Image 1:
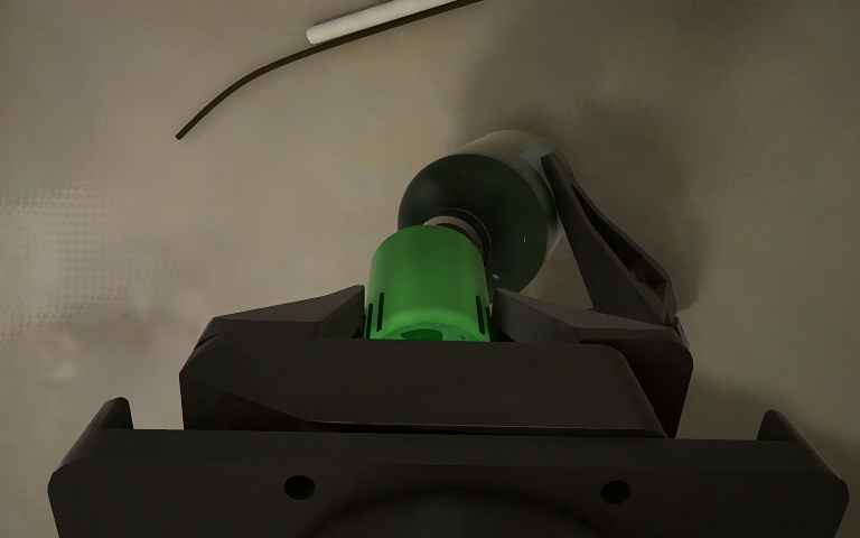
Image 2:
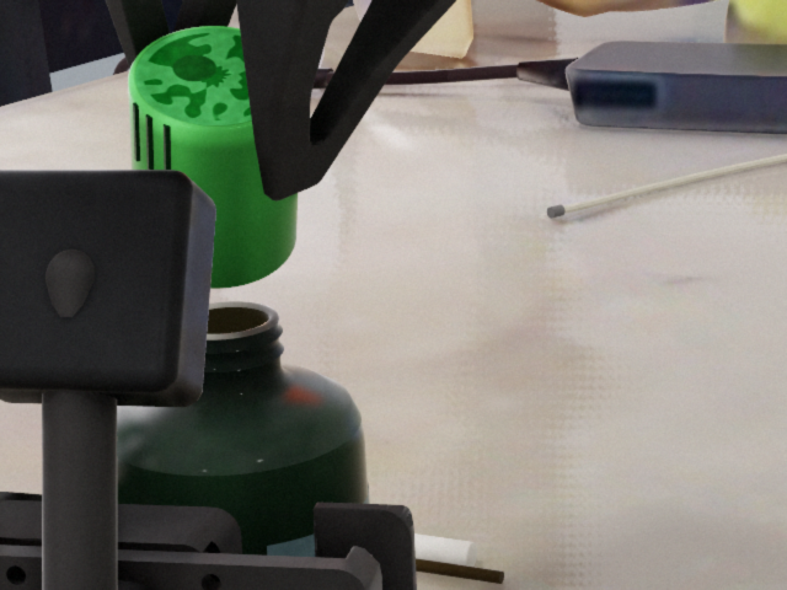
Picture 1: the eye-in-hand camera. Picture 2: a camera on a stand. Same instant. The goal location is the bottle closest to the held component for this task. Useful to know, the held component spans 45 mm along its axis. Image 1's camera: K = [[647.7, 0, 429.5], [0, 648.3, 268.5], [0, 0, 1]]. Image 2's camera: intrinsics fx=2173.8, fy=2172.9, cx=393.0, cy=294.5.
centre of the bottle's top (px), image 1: (446, 252)
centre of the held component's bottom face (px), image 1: (427, 272)
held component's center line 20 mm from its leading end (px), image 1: (427, 312)
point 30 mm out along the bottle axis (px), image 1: (415, 280)
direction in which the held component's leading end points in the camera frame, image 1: [-0.01, -0.57, 0.82]
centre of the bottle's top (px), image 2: (224, 317)
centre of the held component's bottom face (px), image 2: (215, 234)
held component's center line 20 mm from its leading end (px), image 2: (215, 166)
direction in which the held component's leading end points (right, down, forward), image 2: [-0.05, 0.73, 0.69]
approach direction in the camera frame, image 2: [0.05, 0.95, 0.31]
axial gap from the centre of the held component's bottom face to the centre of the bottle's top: 20 mm
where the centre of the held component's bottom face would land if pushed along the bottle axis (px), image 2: (222, 318)
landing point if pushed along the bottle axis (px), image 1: (447, 254)
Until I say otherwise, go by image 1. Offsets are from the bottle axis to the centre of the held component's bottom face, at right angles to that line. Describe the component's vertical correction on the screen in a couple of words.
Move it up
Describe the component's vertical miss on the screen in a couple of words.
Too far down
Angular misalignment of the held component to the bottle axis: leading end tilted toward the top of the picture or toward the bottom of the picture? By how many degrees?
15.7 deg up
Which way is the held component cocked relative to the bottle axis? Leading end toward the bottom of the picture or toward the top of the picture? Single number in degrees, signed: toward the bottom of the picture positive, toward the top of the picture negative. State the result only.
-15.7
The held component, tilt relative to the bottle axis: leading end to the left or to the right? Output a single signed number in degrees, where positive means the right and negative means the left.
-20.1
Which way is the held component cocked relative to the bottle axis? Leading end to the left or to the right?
left
